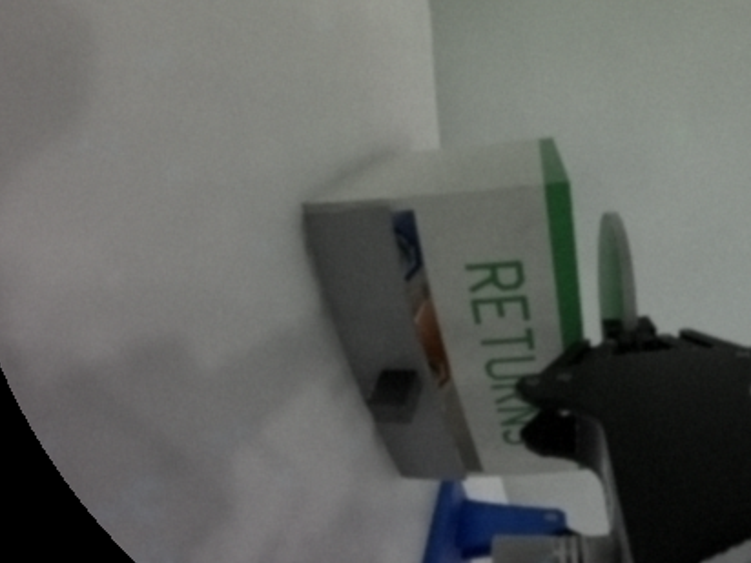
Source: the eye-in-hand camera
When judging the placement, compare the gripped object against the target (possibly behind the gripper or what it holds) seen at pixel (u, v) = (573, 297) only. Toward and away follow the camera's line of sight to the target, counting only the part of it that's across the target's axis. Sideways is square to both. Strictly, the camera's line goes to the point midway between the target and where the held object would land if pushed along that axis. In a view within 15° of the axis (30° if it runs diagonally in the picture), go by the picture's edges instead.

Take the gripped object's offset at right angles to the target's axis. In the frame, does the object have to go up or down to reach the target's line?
It has to go up in the frame.

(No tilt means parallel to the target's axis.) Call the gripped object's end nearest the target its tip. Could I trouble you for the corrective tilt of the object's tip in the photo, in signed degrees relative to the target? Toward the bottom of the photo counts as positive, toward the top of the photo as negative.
+4°

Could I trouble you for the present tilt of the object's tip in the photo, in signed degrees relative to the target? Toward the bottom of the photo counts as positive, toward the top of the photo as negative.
-4°

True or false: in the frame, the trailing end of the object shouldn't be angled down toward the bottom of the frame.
True
